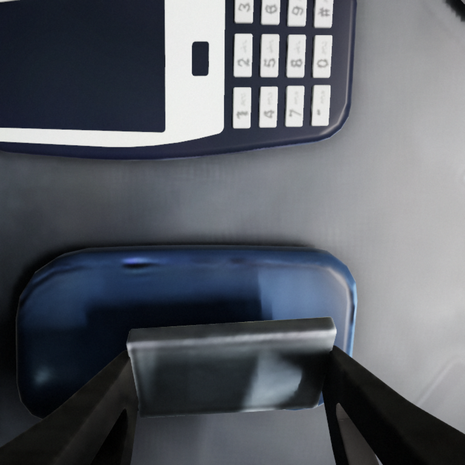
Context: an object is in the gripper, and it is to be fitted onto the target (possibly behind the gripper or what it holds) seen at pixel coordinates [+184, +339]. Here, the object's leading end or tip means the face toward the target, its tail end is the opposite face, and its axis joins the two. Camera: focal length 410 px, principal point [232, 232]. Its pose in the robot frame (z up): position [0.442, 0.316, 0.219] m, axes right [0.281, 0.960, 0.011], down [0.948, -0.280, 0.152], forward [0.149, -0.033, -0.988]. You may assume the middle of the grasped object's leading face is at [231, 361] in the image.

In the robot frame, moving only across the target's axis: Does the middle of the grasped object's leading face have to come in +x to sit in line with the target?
no

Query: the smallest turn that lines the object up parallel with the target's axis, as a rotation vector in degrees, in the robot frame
[-5, -21, 0]

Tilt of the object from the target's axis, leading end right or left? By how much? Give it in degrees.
left, 4°

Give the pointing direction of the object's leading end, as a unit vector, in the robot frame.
[-0.36, 0.08, -0.93]

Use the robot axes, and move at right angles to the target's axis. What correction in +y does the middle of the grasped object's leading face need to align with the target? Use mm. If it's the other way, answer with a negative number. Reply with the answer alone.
-15

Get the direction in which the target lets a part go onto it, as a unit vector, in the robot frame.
[0.00, 0.00, -1.00]

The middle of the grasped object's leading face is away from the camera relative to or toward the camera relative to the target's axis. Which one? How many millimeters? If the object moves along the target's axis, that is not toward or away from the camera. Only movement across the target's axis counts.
toward, 4 mm

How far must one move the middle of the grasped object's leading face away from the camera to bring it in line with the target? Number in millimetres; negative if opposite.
4

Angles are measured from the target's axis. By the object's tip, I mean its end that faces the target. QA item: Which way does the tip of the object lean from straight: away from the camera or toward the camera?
The tip leans 21° toward the camera.

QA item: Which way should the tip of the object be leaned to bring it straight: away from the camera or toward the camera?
The tip should be leaned 21° away from the camera.

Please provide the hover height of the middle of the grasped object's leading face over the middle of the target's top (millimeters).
20 mm

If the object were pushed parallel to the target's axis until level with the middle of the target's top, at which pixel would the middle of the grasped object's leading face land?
[230, 333]
